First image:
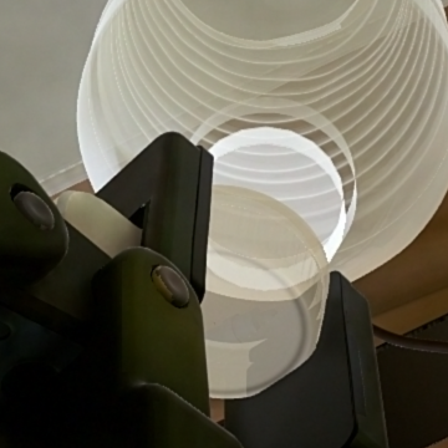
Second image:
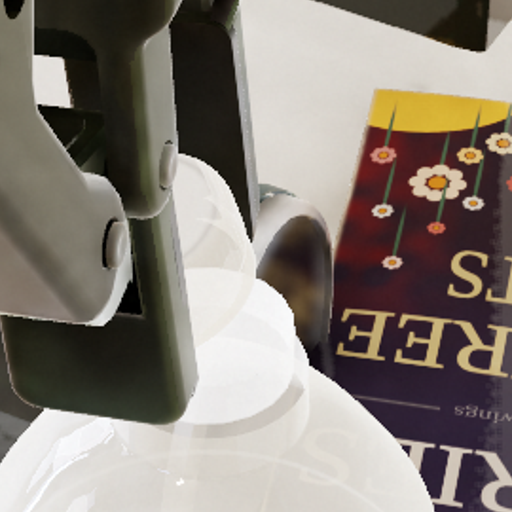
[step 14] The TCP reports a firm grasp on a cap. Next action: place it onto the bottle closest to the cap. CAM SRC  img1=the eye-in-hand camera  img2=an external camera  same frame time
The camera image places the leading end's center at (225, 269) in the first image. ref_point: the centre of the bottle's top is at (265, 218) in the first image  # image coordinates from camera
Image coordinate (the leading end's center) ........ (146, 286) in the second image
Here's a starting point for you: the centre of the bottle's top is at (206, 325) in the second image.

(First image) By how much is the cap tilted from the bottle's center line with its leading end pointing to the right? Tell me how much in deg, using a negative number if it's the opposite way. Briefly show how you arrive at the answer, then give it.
Leading end at (225, 269)
10 mm back along its center line: (215, 316)
If it were straight, that would be at (222, 303)
The difference has a component of 6.4 px to the left
At about 7.81 px/mm, that's 6.4 / 7.81 = 0.8 mm
Its rear end leans asin(0.8 / 10) = 5° that way, so its leading end points to the right
So: 5
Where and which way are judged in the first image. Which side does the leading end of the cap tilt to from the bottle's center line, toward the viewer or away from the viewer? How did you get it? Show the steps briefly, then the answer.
If it were straight, the cap would be seen about 26° from end-on
It's seen about 38° from end-on
Its rear end leans 38 - 26 = 12° away from the viewer, so its leading end points toward the viewer
So: Toward
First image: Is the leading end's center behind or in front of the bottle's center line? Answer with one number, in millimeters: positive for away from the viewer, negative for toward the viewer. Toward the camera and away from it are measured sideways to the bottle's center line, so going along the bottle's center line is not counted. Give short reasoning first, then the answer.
The first image: leading end at (225, 269), bottle at (265, 218)
The second image: leading end at (146, 286), bottle at (206, 325)
Let g be the gap along the axis, d the offset away from the first image's camera, and s the offset to the right in the first image
s ≈ -4.9 mm
In the first image it looks 7.1 mm out along the axis: 0.4 g + 0.92 d + 0.03 s = 7.1
In the second image it looks 4.8 mm out along the axis: 0.73 g - 0.3 d - 0.61 s = 4.8
Solving: g = 4.9 mm, d = 5.8 mm
So: 5.8
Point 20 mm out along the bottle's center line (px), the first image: (263, 283)
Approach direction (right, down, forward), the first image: [0.08, -0.32, 0.94]
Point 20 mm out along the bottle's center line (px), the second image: (205, 201)
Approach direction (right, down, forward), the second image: [0.06, 0.78, 0.62]
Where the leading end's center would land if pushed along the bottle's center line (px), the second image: (147, 315)
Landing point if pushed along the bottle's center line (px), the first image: (226, 254)
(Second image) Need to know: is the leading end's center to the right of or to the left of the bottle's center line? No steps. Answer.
Left
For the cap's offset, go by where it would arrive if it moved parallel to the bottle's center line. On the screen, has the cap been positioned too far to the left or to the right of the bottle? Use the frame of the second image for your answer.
It has been positioned too far to the left.
